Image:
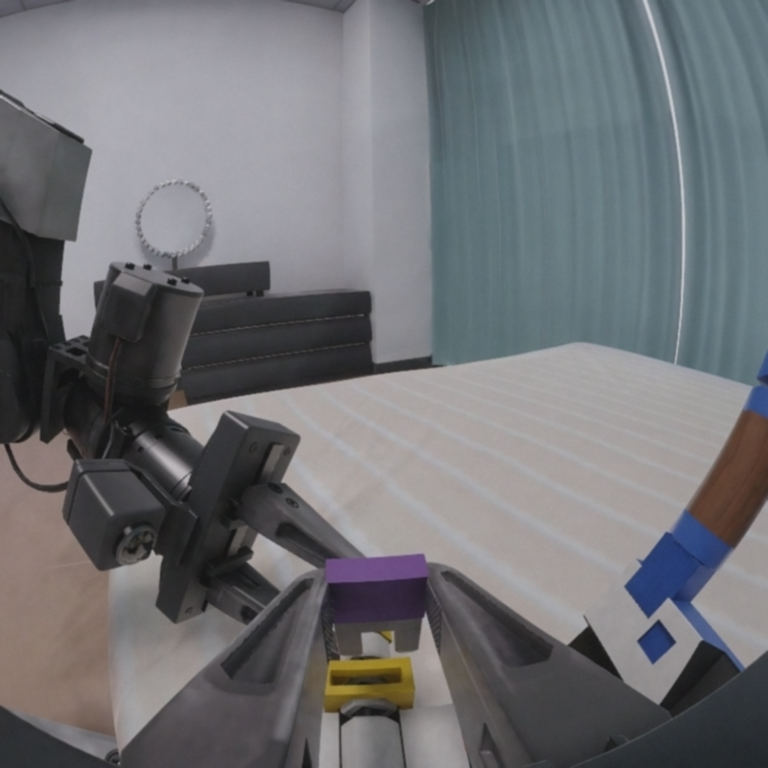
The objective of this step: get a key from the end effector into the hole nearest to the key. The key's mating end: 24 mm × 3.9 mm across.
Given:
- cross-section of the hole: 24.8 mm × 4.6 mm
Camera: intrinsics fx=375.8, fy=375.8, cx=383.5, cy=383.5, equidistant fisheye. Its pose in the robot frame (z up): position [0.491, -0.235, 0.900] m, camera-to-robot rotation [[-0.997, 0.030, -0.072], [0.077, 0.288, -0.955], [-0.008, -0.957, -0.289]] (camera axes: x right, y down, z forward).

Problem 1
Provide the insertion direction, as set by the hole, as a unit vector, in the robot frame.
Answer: [0.00, 0.00, -1.00]
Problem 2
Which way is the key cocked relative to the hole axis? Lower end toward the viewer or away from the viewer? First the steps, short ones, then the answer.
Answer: If it were straight, the key would be seen about 32° from end-on
It's seen about 29° from end-on
Its tail end leans 32 - 29 = 3° toward the viewer, so its lower end points away from the viewer
=> Away
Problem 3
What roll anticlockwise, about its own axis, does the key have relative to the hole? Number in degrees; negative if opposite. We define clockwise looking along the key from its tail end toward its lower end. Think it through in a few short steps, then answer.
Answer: Across its lower end, its midline runs from [342, 654] to [414, 649]
Matched to the hole, that would run from [342, 653] to [414, 649]
So it's rolled about 1° anticlockwise
=> 1
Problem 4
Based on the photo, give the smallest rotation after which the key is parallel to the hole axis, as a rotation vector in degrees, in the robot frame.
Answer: [4, 0, 0]
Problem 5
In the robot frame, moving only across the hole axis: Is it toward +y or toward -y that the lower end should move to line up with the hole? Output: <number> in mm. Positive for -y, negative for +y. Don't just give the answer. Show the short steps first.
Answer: Move to the right ≈ -4.6 mm, along [-1.00, 0.01, 0.00]
Move away from the viewer ≈ 0.6 mm, along [-0.01, -1.00, 0.00]
y: -4.6 × 0.01 + 0.6 × -1.0 = -0.6 mm
=> 0.6
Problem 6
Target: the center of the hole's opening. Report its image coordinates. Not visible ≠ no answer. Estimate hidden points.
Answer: [366, 677]
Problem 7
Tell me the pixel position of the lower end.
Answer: [378, 652]
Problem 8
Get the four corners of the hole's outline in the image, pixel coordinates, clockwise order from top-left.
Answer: [330, 670], [401, 667], [403, 682], [330, 685]
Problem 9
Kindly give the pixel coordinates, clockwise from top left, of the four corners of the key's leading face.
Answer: [342, 650], [414, 645], [415, 652], [342, 657]
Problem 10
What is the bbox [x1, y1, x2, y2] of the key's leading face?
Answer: [342, 645, 415, 657]
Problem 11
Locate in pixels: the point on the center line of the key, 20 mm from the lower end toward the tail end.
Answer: [377, 619]
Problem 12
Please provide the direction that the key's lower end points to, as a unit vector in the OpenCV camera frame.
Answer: [0.00, 0.94, 0.35]
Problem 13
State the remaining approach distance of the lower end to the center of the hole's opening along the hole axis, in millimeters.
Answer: 17.8 mm
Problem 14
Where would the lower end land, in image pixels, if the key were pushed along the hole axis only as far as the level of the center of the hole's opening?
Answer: [379, 677]
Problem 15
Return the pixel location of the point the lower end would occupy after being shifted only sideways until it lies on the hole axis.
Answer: [363, 651]
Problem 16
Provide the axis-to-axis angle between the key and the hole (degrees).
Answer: 4
